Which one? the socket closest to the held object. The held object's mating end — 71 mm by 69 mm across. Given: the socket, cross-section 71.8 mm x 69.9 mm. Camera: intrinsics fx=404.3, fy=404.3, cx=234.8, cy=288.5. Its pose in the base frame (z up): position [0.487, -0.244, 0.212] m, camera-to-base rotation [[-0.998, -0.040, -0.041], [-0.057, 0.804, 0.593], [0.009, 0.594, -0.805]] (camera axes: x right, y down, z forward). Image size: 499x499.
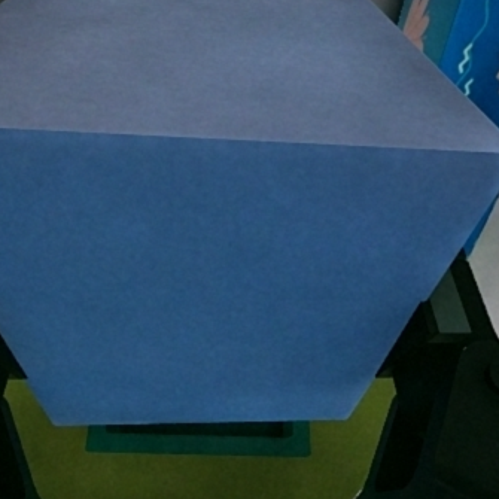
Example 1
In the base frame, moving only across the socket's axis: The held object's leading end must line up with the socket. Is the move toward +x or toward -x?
+x
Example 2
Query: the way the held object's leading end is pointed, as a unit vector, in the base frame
[-0.02, 0.98, -0.21]
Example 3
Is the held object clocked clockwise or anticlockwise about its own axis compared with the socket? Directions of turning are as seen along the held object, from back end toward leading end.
anticlockwise
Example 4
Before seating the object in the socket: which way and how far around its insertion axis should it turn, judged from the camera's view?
clockwise 3°
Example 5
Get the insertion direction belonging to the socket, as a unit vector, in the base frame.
[0.00, 0.86, -0.50]
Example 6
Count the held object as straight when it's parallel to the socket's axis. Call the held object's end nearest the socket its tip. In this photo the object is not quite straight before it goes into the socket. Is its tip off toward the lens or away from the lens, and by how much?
Toward the lens, 18°
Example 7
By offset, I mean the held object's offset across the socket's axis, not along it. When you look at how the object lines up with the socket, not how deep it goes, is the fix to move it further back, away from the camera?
Yes
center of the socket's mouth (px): [204, 341]
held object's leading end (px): [204, 306]
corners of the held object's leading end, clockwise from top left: [106, 226], [302, 227], [347, 422], [53, 428]
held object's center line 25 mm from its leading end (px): [203, 242]
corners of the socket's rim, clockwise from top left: [129, 259], [287, 266], [293, 437], [104, 432]
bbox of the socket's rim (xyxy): [104, 259, 293, 437]
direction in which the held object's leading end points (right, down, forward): [-0.04, 0.66, 0.75]
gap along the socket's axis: 50 mm
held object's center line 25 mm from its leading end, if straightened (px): [203, 268]
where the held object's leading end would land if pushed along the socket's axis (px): [206, 350]
